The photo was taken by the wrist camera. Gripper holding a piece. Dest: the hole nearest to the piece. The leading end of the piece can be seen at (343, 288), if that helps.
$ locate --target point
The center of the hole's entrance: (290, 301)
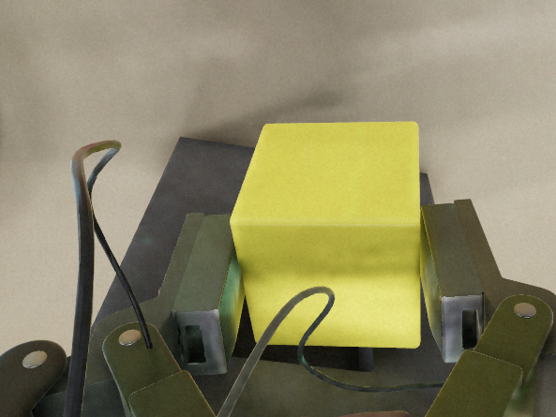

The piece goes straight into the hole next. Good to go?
No. Tilt the piece's rear end 13° to the right and 8° away from the viewer, pivoting on its leading end. Roll it 5° anticlockwise, as seen from its rear end. Move the piece 16.2 mm to the left and 2.0 mm toward the viewer. Then push it straight in.
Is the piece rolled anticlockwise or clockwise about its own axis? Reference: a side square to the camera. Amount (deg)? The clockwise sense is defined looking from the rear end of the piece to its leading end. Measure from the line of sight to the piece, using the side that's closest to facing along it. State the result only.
clockwise, 9°
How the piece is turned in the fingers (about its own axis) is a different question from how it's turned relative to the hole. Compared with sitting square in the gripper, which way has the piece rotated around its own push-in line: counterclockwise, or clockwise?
It has rotated clockwise, by 6 degrees.
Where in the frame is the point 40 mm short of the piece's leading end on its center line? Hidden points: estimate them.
(334, 191)
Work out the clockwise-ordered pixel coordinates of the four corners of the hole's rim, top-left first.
(221, 242), (366, 261), (374, 373), (192, 352)
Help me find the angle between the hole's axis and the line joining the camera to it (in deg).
49°
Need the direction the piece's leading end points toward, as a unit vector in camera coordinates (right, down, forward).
[0.06, 0.83, 0.55]
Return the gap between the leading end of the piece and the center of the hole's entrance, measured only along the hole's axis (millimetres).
8.0 mm
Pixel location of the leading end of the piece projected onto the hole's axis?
(294, 282)
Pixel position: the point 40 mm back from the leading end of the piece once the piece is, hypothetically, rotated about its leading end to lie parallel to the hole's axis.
(367, 184)
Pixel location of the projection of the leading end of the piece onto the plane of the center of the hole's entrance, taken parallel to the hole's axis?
(339, 307)
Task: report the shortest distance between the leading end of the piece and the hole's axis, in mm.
16.3 mm
